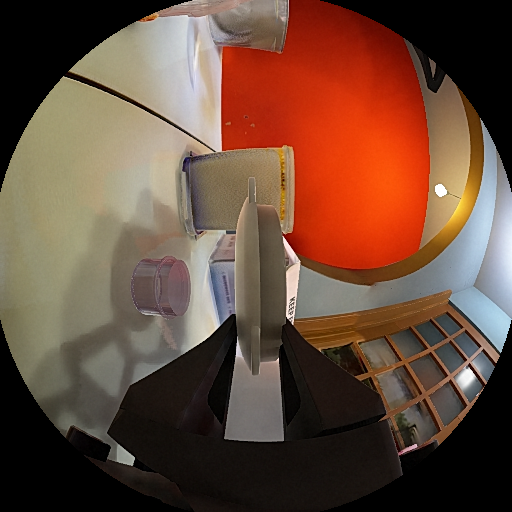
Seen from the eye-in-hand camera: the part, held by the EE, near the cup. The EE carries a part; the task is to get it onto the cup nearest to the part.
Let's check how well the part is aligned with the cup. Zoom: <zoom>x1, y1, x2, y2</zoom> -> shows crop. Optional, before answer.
<zoom>110, 150, 310, 350</zoom>
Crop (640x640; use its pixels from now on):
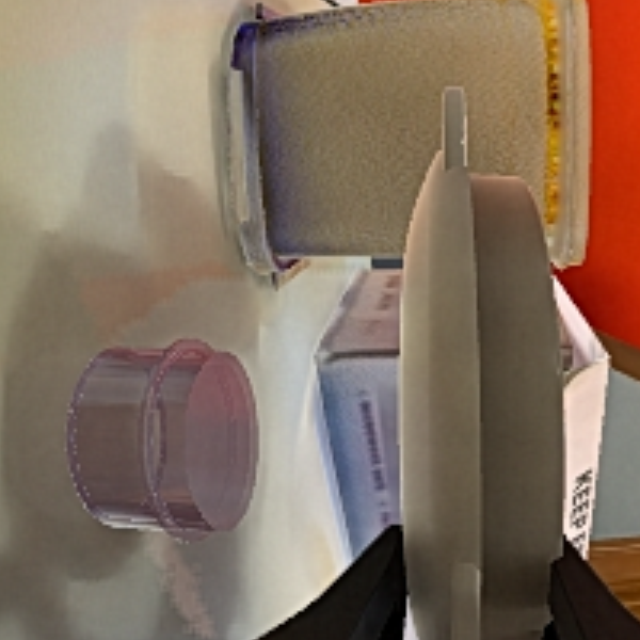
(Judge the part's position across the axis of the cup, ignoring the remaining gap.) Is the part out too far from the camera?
Yes
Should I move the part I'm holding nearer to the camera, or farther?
I should move it nearer.
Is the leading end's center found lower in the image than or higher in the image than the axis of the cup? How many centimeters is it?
Higher, 0.4 cm
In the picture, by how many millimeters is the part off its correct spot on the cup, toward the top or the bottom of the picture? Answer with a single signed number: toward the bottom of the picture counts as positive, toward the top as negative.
-4 mm
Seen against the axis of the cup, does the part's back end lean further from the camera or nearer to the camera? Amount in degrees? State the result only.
Further, 3.3°
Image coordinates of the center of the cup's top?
[226, 441]
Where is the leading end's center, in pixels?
[412, 428]
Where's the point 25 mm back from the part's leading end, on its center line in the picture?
[510, 426]
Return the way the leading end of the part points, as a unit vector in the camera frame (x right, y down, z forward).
[-1.00, 0.01, -0.05]
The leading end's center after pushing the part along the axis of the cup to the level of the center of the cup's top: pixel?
[268, 427]
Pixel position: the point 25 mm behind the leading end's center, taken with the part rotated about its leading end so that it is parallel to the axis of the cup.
[511, 426]
